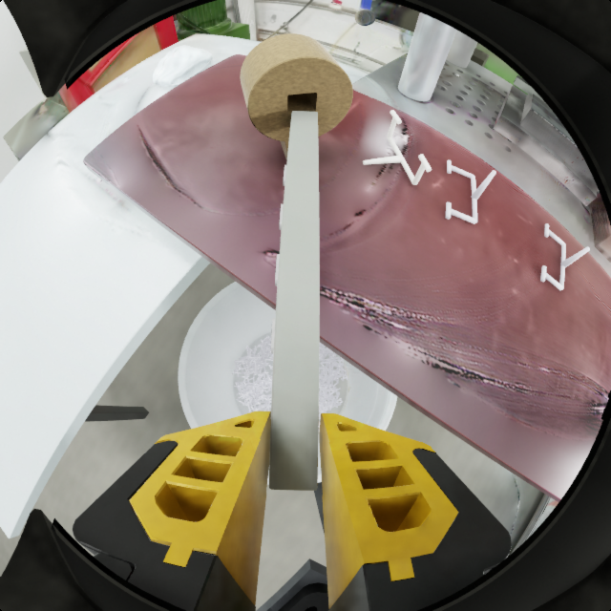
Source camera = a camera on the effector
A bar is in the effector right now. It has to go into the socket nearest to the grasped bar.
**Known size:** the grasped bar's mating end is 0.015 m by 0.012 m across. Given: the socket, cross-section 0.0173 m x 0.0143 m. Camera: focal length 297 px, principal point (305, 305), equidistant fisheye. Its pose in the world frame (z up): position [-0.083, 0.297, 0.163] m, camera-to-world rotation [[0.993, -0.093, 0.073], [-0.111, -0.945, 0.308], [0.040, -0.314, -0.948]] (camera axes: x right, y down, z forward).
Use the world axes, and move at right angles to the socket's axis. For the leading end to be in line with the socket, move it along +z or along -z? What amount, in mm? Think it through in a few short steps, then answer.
Move right ≈ 2.7 mm, along [0.92, 0.13, 0.37]
Move to the far side ≈ -7.9 mm, along [0.37, 0.05, -0.93]
z: 2.7 × 0.37 + -7.9 × -0.93 = 8.3 mm
So: 8.3 mm +z

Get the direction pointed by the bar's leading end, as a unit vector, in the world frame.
[0.13, 0.99, -0.06]

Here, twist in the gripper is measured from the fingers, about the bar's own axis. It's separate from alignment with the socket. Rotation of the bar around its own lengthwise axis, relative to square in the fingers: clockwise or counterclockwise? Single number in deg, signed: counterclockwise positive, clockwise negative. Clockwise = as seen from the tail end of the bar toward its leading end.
-1

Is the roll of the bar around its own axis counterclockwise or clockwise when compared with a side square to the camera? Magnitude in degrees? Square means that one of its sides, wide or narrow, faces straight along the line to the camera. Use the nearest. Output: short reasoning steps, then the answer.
Across its leading end, its midline runs from (291, 118) to (317, 119)
Square to the camera, that would run from (291, 118) to (317, 119)
So it's rolled about 0°
So: 0°

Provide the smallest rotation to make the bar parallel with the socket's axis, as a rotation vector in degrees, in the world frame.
[3, 0, 16]

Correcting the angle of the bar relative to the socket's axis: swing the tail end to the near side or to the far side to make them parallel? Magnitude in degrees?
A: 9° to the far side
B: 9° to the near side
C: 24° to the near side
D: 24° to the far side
A

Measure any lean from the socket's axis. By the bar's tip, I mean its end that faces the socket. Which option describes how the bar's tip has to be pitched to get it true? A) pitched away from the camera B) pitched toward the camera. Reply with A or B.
B

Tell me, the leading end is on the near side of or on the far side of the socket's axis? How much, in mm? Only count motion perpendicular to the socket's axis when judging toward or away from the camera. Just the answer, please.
7.9 mm to the far side

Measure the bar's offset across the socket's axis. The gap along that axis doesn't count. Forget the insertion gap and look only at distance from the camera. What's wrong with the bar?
Too far from the camera.
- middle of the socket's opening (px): (302, 103)
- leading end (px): (304, 118)
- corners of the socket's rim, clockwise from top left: (287, 95), (317, 92), (315, 111), (287, 114)
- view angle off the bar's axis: 32°
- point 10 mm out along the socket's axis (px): (306, 112)
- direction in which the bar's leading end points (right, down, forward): [0.02, -0.93, 0.37]
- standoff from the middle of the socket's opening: 5.2 mm
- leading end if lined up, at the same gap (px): (304, 107)
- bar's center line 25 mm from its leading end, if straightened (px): (316, 144)
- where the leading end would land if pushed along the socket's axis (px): (302, 114)
